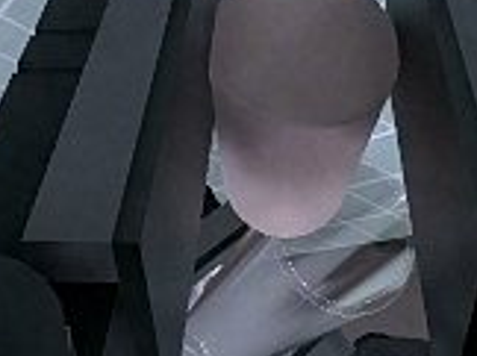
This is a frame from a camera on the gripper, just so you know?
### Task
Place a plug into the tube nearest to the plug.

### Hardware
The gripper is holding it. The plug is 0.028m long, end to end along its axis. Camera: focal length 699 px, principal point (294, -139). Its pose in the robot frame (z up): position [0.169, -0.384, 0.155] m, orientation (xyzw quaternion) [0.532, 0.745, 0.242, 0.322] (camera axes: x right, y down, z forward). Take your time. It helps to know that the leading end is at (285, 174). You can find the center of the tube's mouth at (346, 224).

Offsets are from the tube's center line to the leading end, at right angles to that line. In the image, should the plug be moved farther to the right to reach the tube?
Yes

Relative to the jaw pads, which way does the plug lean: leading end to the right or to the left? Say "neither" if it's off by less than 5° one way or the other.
neither

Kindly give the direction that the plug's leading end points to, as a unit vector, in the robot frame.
[0.97, 0.19, 0.15]

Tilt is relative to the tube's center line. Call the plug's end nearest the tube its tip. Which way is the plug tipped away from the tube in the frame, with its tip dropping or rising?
dropping

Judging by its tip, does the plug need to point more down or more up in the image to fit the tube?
up

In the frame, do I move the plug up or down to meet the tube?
down

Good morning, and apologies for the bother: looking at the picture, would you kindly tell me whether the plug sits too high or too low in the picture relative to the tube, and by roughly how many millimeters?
Too high, by 4.4 mm

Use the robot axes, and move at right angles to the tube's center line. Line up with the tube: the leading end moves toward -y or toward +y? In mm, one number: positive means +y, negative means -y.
9.6

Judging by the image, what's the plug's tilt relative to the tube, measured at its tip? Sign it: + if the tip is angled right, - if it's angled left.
8.4°

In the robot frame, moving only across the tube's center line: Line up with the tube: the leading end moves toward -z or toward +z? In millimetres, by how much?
2.2 mm +z
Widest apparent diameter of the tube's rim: 149 px
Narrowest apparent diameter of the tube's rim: 126 px
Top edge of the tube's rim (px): (343, 155)
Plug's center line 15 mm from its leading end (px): (294, 107)
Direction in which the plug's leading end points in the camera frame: [-0.08, 0.78, 0.62]
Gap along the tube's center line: 3.7 mm
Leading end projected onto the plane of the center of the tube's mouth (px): (278, 183)
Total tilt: 13.9°
